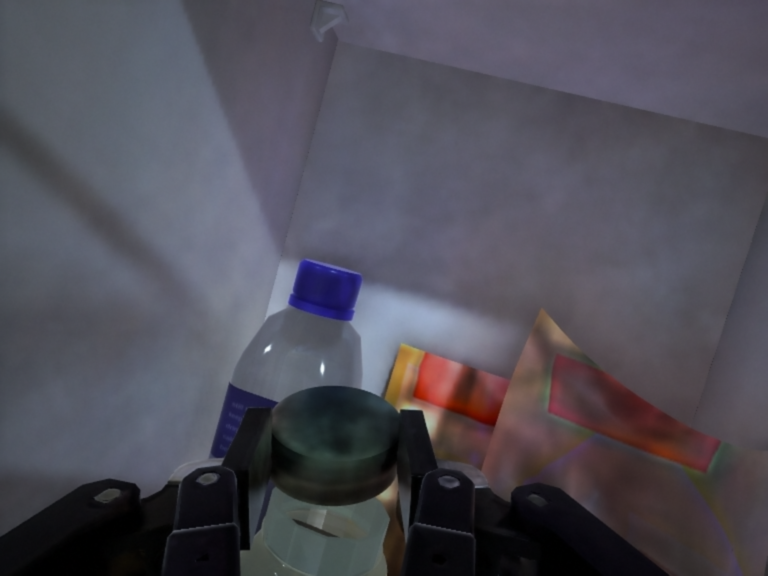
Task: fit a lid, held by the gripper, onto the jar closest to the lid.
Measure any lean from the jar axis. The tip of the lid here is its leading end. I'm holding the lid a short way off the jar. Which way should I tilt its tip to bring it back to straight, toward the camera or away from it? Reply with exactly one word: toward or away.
toward
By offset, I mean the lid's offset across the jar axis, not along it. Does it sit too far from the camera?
Yes.
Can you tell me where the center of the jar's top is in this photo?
(331, 504)
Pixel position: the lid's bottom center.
(332, 459)
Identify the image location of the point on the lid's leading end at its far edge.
(341, 422)
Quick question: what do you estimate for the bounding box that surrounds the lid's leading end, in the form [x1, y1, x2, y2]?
[264, 422, 398, 506]
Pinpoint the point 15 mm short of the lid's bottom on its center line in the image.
(336, 419)
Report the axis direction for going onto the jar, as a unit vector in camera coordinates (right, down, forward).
[-0.27, 0.96, 0.07]
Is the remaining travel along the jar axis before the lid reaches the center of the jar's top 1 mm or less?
no
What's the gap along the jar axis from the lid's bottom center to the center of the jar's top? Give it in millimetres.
12 mm
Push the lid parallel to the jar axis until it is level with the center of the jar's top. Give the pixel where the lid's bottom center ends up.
(323, 493)
